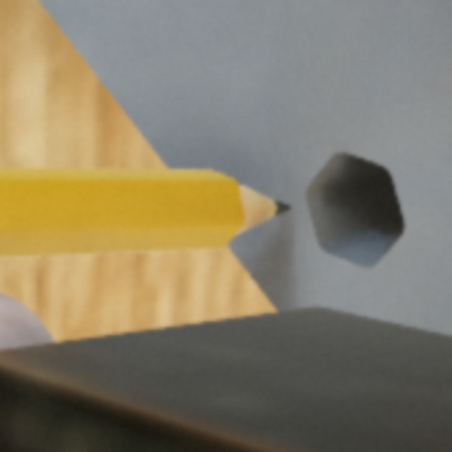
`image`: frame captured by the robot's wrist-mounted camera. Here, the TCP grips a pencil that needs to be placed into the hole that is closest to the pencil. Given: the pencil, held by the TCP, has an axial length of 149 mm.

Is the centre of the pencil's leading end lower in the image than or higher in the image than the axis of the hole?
higher
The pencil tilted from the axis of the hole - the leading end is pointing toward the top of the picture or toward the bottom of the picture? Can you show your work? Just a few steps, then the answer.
Leading end at (288, 207)
30 mm back along its center line: (84, 211)
If it were straight, that would be at (95, 245)
The difference has a component of 35.5 px toward the top of the picture
At about 10.98 px/mm, that's 35.5 / 10.98 = 3.2 mm
Its rear end leans asin(3.2 / 30) = 6° that way, so its leading end points toward the bottom of the picture
Answer: down
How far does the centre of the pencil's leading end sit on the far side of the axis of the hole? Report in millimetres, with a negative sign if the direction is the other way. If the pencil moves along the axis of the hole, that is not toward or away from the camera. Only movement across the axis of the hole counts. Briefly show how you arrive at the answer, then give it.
Leading end at (288, 207), hole at (353, 209)
Gap along the axis ≈ 0.3 mm
Pushed straight in, it lands at (290, 207)
Its miss has a component of 61.5 px to the far side
Scale that way ≈ 7.91 px/mm
Offset = 61.5 / 7.91 = 7.8 mm
Answer: +7.8
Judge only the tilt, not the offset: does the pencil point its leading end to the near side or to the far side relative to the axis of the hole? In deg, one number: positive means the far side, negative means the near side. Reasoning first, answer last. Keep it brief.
If it were straight, the pencil would be seen about 37° from end-on
It's seen about 39° from end-on
Its rear end leans 39 - 37 = 2° to the far side, so its leading end points to the near side
Answer: -2
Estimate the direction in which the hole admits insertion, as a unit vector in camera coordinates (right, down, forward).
[0.68, -0.03, 0.73]
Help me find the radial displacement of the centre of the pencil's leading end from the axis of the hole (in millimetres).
7.9
